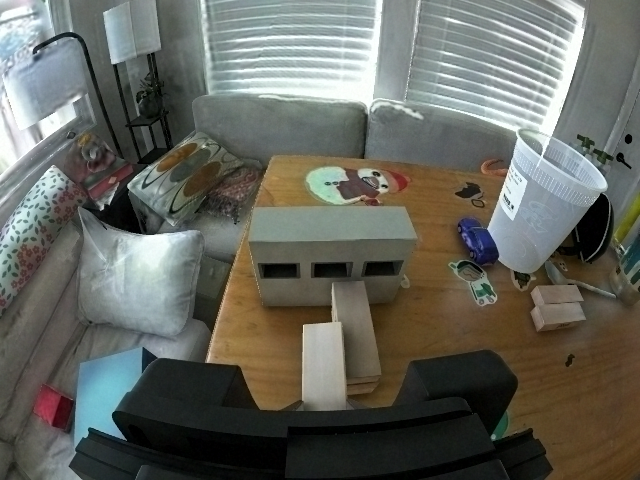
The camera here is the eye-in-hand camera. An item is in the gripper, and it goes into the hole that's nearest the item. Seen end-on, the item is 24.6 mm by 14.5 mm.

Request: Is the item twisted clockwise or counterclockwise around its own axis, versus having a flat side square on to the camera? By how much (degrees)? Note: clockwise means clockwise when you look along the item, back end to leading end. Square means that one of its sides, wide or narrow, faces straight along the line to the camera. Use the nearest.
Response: counterclockwise, 6°

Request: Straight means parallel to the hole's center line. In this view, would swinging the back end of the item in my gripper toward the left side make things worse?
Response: Yes

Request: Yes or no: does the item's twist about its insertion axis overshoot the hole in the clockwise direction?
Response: No

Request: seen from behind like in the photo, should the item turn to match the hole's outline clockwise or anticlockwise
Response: clockwise
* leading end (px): (323, 327)
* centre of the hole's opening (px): (331, 270)
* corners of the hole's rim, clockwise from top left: (314, 263), (349, 263), (347, 276), (314, 276)
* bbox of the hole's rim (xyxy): [314, 263, 349, 276]
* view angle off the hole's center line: 52°
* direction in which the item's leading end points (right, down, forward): [-0.02, -0.71, 0.71]
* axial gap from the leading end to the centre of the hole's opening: 47.7 mm
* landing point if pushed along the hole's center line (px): (320, 270)
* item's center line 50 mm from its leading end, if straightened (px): (328, 402)
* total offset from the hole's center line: 8.7 mm
